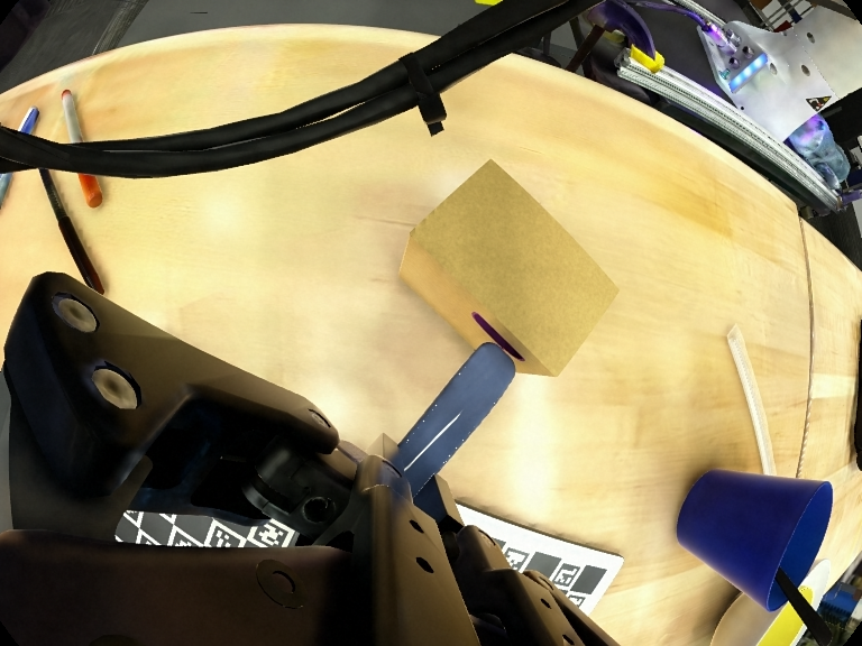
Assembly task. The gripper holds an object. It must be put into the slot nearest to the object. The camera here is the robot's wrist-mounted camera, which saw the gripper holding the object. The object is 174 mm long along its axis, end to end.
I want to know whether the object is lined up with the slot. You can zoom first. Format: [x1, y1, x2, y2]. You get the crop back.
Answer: [340, 260, 590, 510]
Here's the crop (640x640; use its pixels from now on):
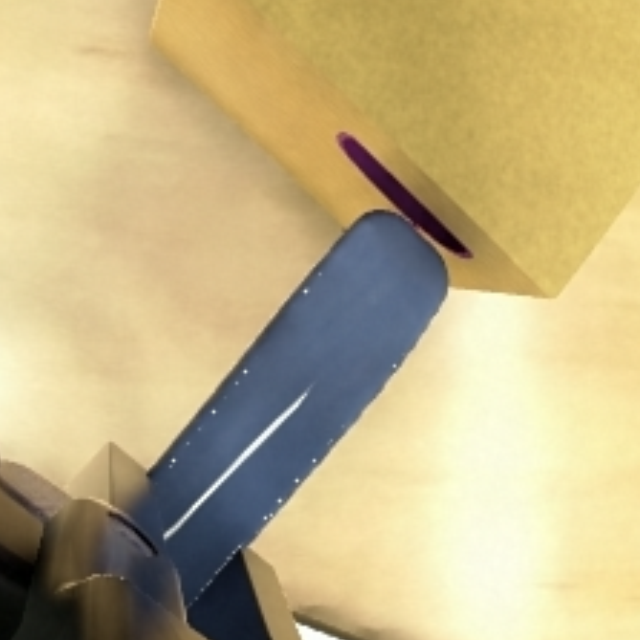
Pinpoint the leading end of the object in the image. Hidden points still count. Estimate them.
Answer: (419, 233)
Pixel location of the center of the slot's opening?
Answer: (400, 197)
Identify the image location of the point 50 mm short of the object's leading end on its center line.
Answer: (194, 512)
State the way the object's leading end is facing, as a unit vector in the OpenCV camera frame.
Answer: [0.63, -0.70, 0.33]
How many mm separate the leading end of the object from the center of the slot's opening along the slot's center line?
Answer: 2 mm
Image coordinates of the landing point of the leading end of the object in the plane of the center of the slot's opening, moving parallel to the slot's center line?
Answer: (429, 221)
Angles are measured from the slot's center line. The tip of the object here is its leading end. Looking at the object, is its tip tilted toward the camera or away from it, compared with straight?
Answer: away
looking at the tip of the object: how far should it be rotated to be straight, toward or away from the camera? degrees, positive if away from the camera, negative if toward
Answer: -9°
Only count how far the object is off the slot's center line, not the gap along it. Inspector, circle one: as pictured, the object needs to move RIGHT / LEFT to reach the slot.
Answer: Left
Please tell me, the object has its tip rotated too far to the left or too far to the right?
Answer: Too far to the left.
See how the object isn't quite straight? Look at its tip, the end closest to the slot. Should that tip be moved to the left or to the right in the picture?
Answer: Right
